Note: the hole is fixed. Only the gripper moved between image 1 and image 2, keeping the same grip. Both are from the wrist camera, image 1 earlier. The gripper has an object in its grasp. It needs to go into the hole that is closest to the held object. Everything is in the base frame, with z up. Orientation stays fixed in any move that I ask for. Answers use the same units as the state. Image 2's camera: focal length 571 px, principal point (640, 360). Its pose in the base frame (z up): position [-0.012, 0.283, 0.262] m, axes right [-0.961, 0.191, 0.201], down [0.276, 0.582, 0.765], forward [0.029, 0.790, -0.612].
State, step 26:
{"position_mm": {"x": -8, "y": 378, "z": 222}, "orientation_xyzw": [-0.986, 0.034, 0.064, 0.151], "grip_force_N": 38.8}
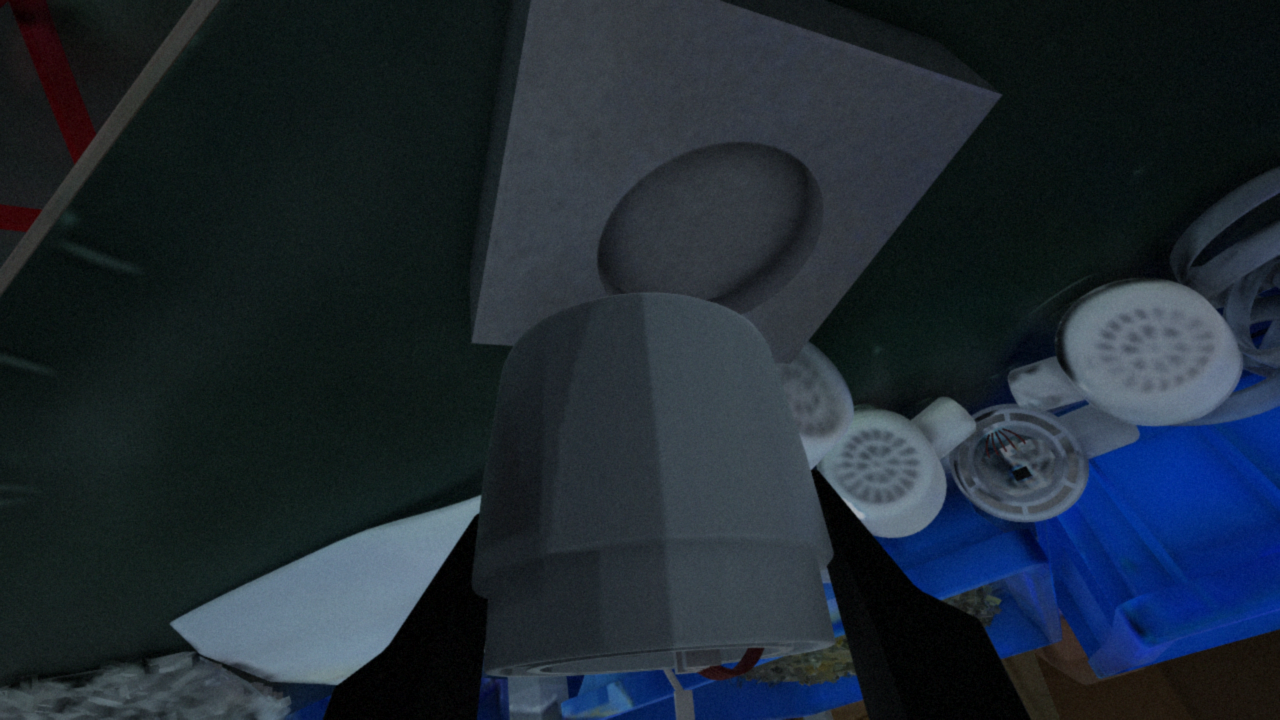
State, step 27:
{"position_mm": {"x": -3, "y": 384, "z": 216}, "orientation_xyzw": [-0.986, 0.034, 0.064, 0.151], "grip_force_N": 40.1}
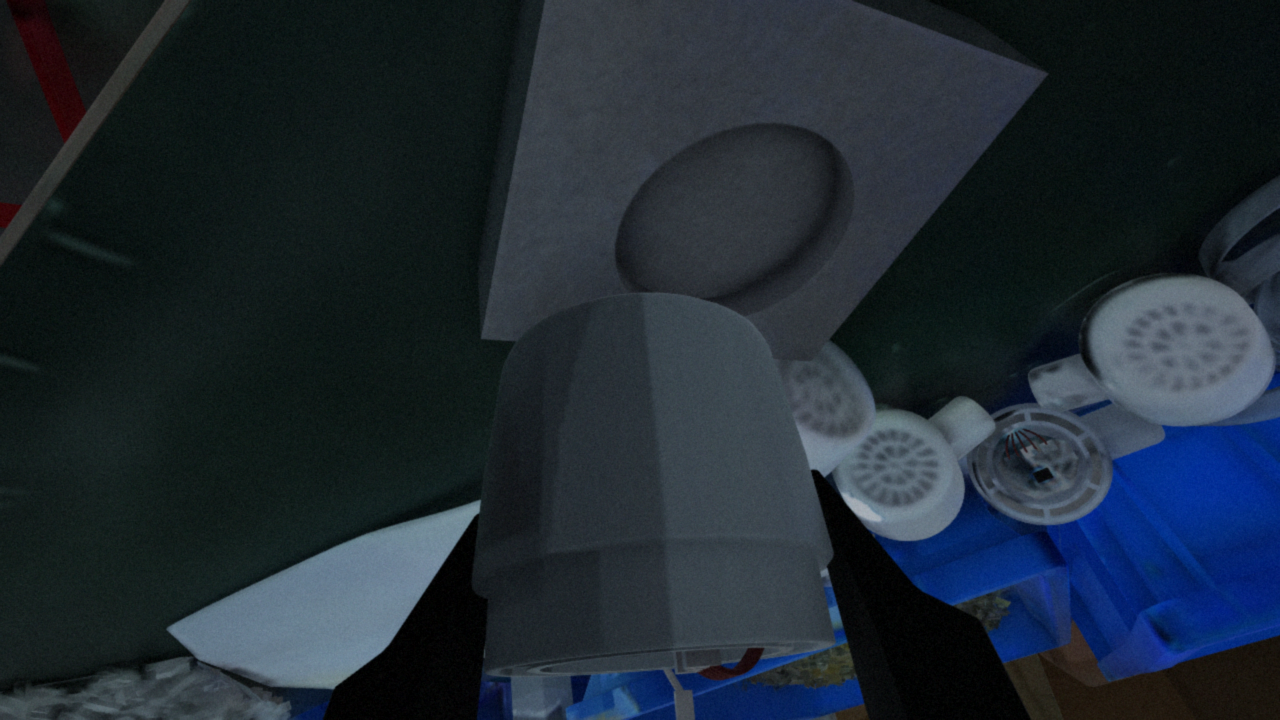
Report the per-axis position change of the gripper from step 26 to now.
{"x": 5, "y": 6, "z": -6}

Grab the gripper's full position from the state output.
{"x": -3, "y": 384, "z": 216}
